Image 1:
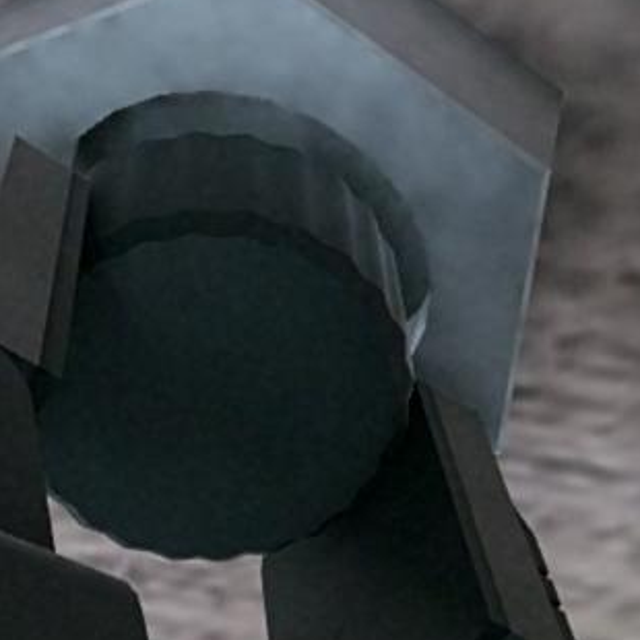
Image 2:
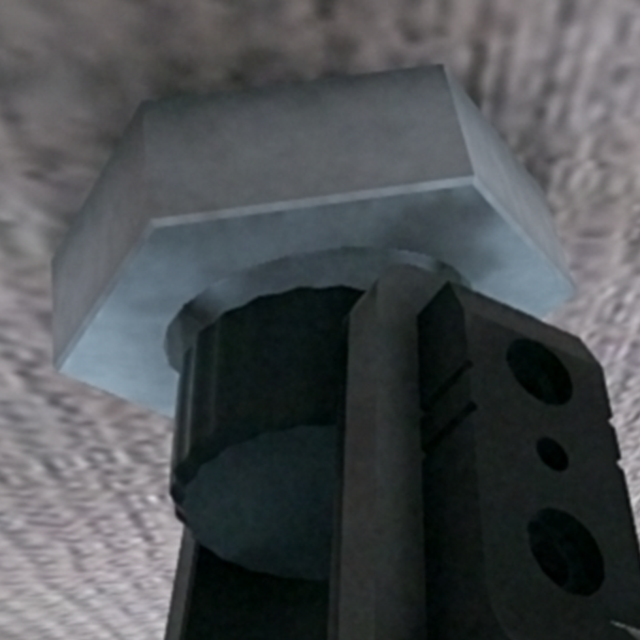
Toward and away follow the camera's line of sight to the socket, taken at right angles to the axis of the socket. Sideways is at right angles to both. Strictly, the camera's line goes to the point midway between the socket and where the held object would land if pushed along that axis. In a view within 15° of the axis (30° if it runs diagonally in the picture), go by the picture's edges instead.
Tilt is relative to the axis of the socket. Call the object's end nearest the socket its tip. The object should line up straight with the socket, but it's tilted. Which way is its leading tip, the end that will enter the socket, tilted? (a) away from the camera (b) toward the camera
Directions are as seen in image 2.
a

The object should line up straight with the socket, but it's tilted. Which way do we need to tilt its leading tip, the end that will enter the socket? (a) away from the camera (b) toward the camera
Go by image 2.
b

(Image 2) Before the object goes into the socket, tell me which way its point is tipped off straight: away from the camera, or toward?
Away

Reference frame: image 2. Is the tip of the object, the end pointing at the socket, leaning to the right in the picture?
Yes
